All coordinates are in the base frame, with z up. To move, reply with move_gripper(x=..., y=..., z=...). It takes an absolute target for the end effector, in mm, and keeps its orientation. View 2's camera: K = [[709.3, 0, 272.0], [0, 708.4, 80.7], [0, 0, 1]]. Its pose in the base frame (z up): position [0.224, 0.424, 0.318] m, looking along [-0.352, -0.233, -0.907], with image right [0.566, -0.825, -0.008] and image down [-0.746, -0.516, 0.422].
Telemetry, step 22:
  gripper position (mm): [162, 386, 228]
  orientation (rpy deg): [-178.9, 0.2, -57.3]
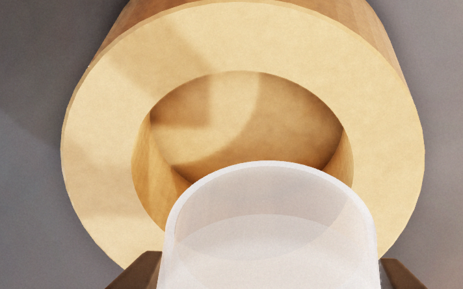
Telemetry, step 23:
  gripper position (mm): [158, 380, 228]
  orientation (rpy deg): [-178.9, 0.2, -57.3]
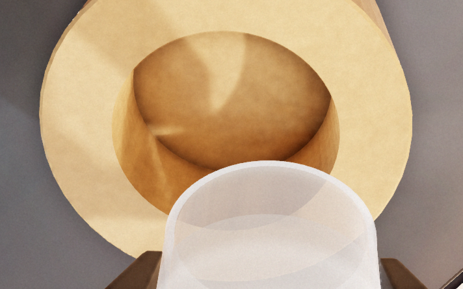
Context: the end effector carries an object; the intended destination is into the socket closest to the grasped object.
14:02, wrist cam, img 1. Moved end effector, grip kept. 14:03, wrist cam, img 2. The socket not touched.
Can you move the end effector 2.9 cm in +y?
move_gripper(x=158, y=409, z=228)
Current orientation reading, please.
[-178.9, 0.2, -57.3]
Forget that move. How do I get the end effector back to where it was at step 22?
move_gripper(x=162, y=386, z=228)
